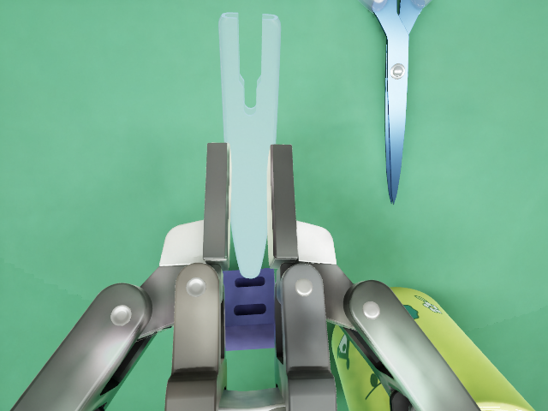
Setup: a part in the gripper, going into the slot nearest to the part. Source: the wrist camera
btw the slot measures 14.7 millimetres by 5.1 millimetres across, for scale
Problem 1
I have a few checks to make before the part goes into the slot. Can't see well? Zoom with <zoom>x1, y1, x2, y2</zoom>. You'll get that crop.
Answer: <zoom>200, 200, 300, 300</zoom>
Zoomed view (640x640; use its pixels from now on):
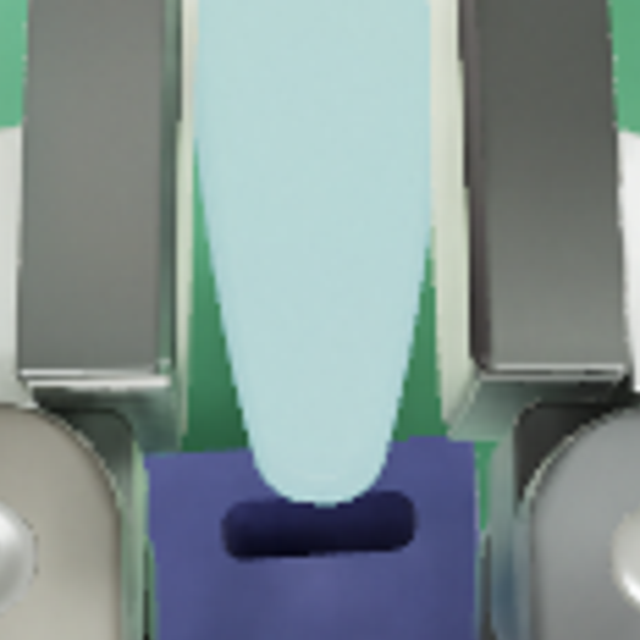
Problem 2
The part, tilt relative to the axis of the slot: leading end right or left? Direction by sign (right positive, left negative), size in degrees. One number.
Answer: -6.0
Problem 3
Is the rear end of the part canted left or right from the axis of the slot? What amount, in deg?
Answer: 6.0° right
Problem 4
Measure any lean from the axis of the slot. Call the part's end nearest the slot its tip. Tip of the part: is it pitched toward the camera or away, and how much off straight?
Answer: Toward, 3.8°
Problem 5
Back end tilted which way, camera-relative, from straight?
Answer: Away from the camera.
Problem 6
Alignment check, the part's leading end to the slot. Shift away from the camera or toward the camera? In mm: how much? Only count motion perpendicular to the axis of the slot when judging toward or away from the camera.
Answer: 2.3 mm toward
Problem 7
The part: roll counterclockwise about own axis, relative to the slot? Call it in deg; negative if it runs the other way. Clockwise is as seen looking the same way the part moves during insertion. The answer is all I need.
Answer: -2.1
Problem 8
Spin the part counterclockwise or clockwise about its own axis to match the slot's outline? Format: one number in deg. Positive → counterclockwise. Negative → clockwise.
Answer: 2.1
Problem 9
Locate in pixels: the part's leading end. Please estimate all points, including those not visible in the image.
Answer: x=320, y=493
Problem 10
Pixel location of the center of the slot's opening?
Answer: x=319, y=525
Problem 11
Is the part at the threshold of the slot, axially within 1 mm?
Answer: yes
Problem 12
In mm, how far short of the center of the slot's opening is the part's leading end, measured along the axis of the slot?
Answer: 0.6 mm
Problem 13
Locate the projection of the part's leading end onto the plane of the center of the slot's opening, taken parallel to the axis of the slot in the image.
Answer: x=320, y=497
